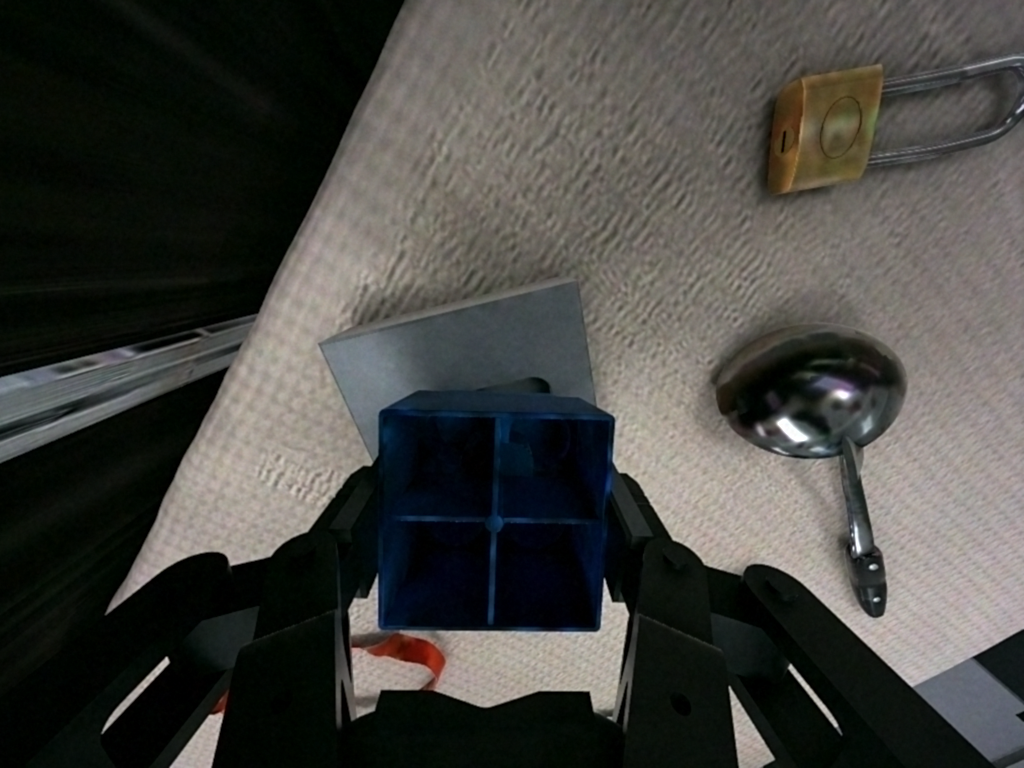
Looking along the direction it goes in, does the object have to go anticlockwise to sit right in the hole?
Yes

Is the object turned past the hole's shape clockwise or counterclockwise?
clockwise

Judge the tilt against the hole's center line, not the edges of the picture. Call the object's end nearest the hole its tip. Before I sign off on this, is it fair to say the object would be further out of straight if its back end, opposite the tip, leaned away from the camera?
No

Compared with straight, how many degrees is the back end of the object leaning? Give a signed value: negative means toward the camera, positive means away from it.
-16°

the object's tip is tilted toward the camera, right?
no
